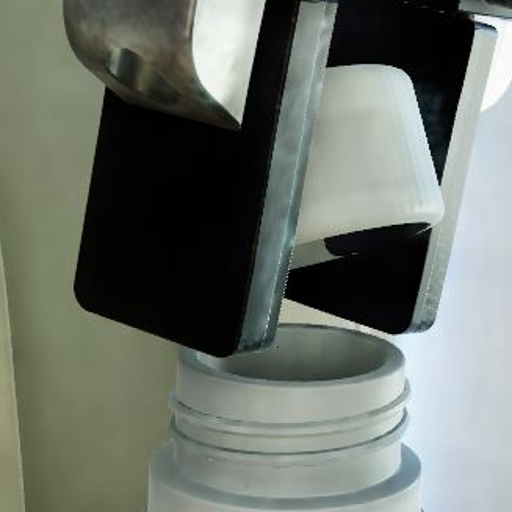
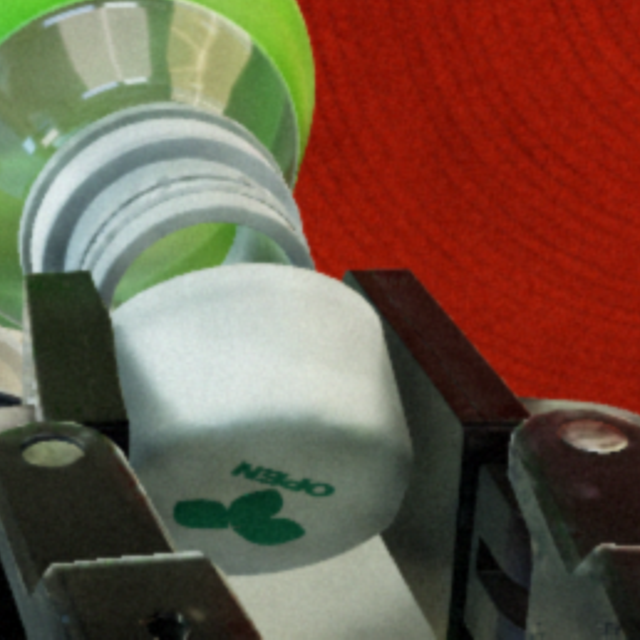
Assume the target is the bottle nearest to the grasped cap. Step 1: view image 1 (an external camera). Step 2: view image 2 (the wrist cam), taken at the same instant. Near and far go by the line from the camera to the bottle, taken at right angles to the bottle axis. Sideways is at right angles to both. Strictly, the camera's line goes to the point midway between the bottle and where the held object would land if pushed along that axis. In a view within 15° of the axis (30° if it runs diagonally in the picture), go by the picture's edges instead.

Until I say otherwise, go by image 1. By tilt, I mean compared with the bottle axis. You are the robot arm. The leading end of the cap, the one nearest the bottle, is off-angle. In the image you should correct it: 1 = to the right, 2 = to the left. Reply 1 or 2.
2
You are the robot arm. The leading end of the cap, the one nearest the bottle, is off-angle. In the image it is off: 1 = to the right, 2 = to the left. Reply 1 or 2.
1
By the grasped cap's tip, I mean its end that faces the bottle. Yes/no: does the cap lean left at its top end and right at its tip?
yes
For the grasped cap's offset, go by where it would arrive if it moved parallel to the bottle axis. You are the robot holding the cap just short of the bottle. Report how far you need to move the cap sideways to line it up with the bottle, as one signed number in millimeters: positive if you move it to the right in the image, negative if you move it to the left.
-2 mm
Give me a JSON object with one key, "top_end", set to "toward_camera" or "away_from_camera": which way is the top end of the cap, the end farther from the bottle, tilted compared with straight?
{"top_end": "away_from_camera"}
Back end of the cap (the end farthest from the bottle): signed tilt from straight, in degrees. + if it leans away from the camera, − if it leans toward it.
19°
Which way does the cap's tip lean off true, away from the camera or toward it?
Toward
